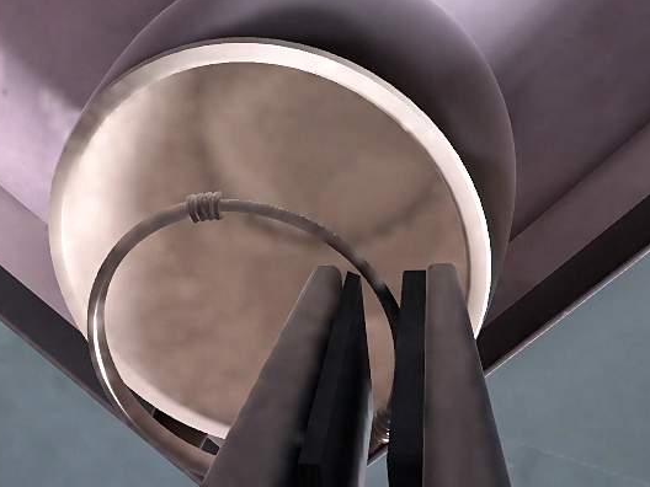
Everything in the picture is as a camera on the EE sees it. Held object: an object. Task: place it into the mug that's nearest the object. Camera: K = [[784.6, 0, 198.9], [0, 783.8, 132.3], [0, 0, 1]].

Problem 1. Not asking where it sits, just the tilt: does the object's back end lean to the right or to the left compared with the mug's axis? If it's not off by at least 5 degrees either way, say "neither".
neither
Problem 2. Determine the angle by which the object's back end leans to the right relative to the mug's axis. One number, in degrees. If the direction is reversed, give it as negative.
+1
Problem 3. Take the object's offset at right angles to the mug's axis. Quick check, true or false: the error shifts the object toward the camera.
False
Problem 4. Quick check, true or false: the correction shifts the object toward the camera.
True
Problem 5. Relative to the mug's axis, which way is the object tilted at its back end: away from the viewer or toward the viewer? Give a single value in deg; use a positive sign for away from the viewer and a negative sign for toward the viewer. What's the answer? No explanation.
+1
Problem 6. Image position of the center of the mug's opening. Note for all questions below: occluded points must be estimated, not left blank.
(250, 262)
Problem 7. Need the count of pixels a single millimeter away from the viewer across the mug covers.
5.5
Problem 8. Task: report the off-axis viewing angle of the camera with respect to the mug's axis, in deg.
30
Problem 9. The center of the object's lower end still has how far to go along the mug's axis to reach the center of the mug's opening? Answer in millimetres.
11 mm
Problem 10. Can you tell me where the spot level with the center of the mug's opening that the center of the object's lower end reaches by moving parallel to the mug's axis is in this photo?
(263, 301)
